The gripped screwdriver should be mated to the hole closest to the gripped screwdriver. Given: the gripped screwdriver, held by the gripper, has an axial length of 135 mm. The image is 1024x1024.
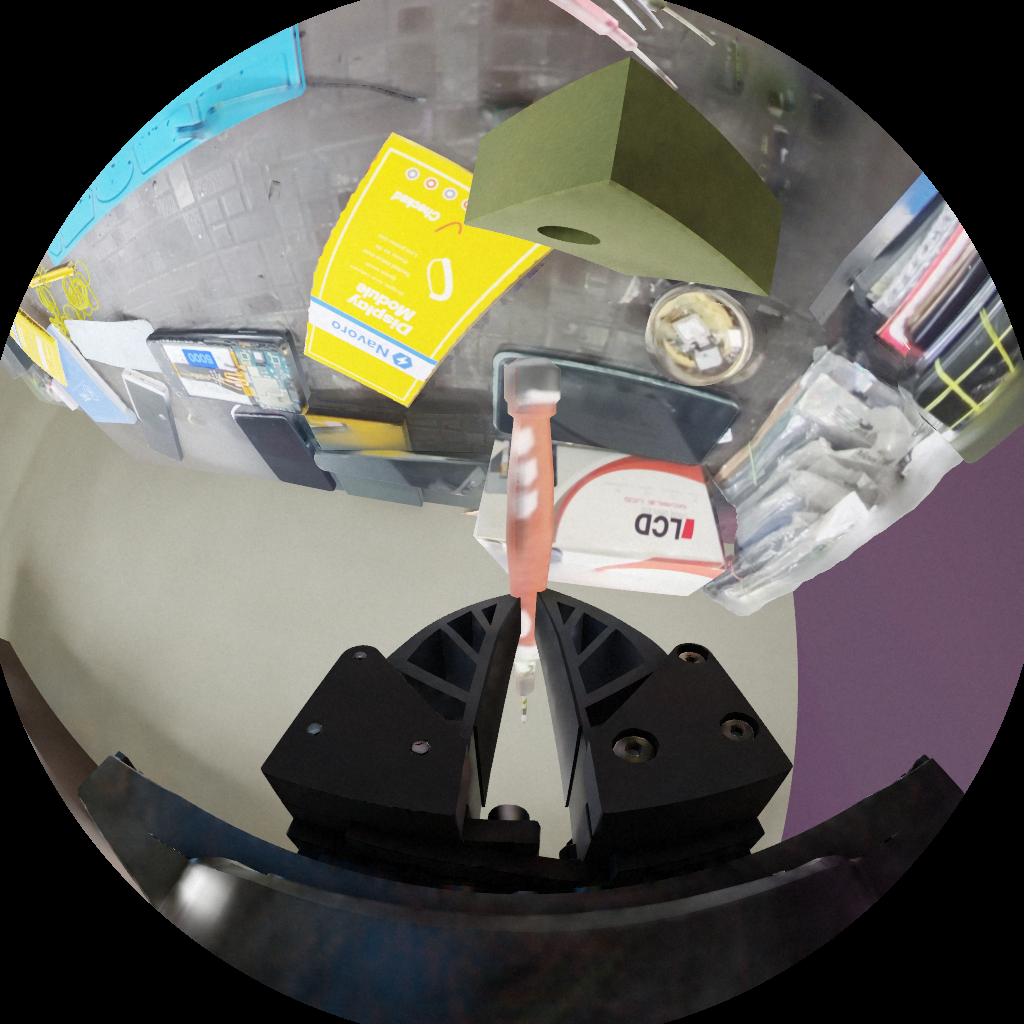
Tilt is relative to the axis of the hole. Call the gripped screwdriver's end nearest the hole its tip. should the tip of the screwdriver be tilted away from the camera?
no
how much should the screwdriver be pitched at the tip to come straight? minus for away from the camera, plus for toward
+11°
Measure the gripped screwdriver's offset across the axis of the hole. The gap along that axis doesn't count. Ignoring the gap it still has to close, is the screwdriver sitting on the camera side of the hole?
No
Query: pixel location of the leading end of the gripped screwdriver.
(532, 358)
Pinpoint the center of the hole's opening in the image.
(569, 235)
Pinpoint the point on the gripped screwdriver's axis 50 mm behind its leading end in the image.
(529, 534)
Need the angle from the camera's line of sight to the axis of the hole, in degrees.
76°
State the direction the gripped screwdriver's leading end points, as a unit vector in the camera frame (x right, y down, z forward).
[0.01, -0.95, -0.32]
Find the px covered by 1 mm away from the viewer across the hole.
0.9
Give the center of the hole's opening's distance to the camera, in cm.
10.0 cm
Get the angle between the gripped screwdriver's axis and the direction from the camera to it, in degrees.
84°
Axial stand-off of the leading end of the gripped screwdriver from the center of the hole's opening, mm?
34.7 mm
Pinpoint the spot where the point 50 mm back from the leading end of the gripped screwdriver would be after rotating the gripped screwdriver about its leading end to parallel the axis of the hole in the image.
(503, 517)
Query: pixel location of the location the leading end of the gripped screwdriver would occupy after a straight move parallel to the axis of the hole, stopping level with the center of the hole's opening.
(555, 236)
